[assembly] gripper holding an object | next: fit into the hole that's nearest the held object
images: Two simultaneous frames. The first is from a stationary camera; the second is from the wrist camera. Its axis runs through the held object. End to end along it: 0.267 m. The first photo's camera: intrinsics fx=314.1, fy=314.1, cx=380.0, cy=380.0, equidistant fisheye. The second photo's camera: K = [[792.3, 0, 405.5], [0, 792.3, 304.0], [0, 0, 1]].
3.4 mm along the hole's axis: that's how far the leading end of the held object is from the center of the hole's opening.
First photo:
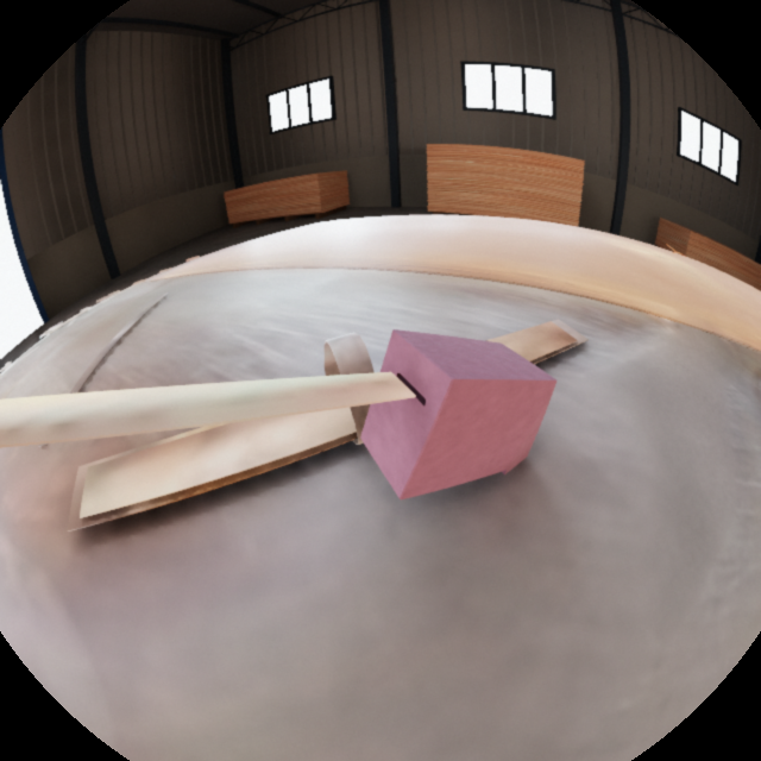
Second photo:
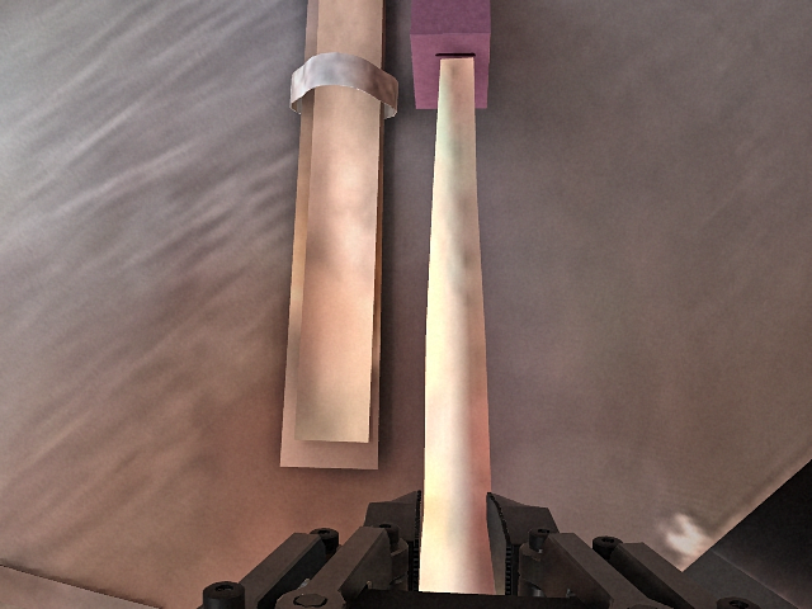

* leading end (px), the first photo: (403, 383)
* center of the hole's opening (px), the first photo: (410, 387)
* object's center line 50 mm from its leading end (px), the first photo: (192, 403)
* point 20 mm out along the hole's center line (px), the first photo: (340, 388)
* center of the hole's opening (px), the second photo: (455, 54)
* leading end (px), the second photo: (457, 58)
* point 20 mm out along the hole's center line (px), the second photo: (454, 97)
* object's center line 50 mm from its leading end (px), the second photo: (456, 178)
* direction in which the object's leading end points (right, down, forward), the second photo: [0.03, -0.93, 0.35]
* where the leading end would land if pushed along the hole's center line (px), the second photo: (457, 51)
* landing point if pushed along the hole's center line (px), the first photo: (413, 383)

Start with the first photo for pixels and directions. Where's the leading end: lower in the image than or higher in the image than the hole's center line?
higher

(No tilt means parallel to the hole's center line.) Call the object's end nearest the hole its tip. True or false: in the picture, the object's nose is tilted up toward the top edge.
True

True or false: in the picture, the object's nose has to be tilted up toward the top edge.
False

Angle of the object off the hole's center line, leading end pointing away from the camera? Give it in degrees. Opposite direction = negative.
-3

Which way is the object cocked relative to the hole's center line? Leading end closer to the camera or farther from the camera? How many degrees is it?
closer, 3 degrees

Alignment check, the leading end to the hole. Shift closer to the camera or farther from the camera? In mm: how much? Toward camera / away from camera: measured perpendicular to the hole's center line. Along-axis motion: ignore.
farther, 1 mm

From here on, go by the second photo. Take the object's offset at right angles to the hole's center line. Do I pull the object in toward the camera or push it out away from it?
Push it out away from the camera, 2 mm.
